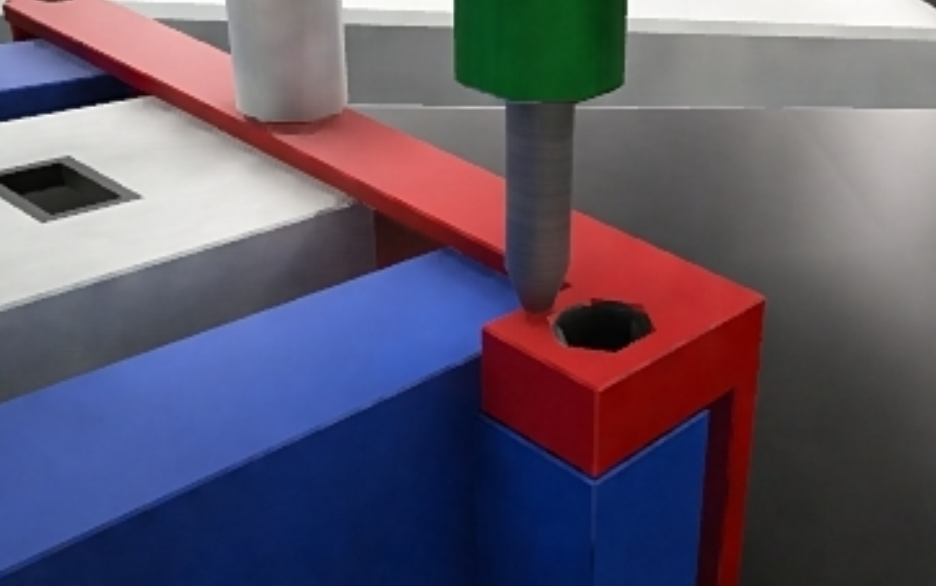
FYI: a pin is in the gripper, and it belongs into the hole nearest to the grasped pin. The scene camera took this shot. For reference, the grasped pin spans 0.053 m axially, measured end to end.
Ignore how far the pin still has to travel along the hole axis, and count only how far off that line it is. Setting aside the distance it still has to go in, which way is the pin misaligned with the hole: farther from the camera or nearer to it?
Farther

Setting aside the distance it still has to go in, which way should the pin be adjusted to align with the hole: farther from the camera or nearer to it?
Nearer

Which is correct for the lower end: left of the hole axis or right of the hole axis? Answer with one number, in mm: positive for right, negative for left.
-6.1

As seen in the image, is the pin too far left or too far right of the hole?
Too far left
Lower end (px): [537, 307]
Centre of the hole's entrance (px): [601, 324]
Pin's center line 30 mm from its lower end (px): [541, 15]
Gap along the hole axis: 0.6 mm
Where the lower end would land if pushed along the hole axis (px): [537, 312]
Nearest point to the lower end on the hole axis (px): [602, 318]
